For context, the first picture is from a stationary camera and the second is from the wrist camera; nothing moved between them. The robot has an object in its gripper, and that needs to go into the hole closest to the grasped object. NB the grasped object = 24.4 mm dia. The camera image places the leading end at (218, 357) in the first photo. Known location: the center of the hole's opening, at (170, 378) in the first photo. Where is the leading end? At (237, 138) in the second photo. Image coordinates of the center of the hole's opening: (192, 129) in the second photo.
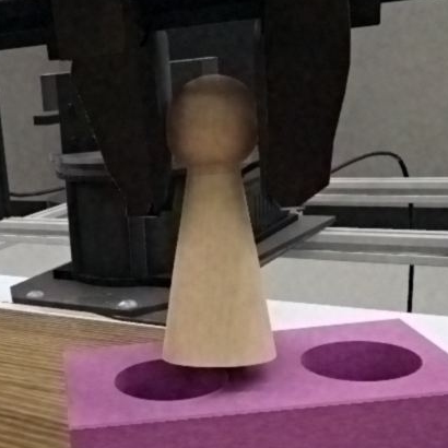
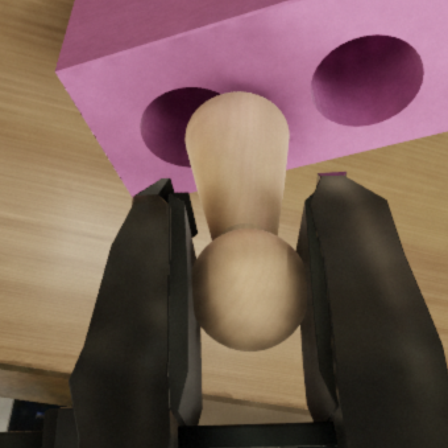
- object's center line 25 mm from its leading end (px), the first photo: (215, 243)
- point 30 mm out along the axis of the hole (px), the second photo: (191, 223)
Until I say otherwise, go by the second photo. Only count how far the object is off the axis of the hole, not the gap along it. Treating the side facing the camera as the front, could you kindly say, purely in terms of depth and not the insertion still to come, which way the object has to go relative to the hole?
Toward the back
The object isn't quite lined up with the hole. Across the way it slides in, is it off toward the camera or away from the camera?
toward
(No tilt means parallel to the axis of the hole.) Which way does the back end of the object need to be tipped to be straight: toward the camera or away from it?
The back end needs to be tipped away from the camera.
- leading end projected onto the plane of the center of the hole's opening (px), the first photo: (219, 377)
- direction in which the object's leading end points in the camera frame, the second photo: [0.01, -0.58, 0.82]
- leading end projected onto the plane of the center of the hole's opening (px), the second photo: (236, 125)
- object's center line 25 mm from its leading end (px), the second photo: (241, 201)
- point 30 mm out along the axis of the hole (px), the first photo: (162, 247)
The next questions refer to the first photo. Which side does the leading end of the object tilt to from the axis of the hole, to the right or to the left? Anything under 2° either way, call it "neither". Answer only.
neither
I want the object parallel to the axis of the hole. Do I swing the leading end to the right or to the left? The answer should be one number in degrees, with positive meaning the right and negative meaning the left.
1
